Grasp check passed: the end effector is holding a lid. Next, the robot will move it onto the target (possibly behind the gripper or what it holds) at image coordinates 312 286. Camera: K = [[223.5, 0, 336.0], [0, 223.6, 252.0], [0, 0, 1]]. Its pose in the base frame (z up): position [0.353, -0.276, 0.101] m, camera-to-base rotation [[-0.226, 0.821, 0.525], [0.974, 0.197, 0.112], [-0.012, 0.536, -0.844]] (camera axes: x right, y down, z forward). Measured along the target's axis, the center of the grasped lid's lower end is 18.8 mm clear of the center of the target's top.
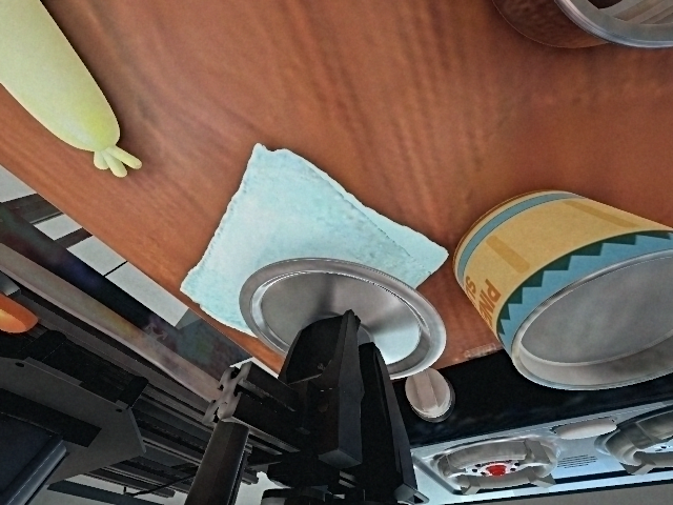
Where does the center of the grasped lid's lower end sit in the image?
[336, 328]
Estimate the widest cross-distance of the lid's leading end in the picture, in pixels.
173
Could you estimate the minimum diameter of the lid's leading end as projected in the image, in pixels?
94
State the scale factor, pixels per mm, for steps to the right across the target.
1.8
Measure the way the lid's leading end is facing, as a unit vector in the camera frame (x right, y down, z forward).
[0.20, -0.63, 0.75]
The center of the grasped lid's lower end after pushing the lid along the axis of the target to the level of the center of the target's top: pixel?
[337, 302]
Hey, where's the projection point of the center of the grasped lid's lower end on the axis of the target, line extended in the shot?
[307, 312]
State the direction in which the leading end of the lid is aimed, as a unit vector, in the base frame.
[-0.17, 0.15, -0.97]
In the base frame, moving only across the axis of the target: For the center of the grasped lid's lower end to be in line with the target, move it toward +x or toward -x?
-x
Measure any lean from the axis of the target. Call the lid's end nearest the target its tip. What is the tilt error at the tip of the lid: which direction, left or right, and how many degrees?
Right, 10°
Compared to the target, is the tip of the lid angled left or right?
Right.
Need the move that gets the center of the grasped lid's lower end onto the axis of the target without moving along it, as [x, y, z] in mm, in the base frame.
[-8.5, -16.2, 0.0]
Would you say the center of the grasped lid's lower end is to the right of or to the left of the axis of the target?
right
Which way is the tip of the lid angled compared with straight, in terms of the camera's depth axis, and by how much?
Toward the camera, 9°
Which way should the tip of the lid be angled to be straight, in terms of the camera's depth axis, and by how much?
Away from the camera, 9°
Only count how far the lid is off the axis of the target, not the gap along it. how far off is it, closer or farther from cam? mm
farther, 11 mm
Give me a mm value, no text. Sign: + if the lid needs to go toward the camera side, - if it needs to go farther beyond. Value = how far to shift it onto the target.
11
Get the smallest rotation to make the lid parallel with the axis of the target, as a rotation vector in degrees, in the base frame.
[-9, -10, 0]
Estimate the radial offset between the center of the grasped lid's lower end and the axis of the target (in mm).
18
